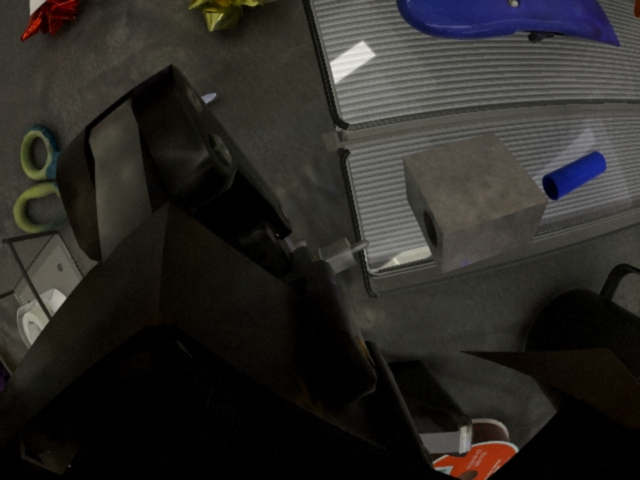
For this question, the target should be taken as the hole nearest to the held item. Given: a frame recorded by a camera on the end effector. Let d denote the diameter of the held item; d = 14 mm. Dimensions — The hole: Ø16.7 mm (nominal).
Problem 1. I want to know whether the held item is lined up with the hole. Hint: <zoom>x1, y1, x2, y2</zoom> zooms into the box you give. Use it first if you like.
<zoom>290, 140, 450, 300</zoom>
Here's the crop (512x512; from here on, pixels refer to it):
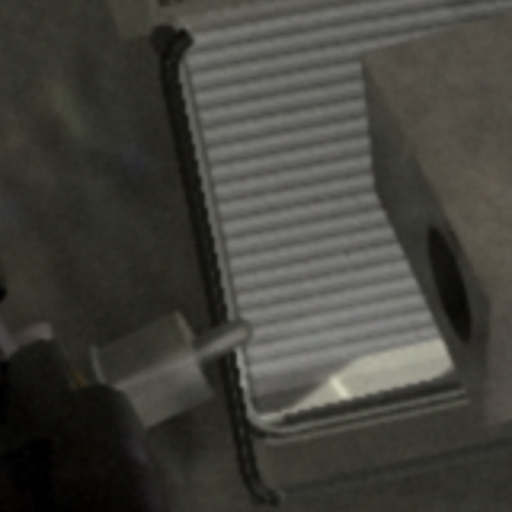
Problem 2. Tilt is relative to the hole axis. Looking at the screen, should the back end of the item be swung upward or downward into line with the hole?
upward
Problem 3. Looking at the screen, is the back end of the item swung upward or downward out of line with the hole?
downward
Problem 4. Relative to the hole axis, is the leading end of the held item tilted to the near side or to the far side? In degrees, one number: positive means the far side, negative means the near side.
-4
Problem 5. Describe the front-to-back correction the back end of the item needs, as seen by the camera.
Leaning toward the camera
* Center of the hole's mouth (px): x=448, y=284
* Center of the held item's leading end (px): x=252, y=325
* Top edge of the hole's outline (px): x=430, y=225
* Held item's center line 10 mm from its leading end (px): x=185, y=358
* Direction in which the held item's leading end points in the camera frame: [0.88, -0.44, -0.18]
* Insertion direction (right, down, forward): [0.95, -0.29, -0.12]
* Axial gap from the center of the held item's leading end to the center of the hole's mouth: 27.6 mm
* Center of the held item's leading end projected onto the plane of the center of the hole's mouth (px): x=448, y=265
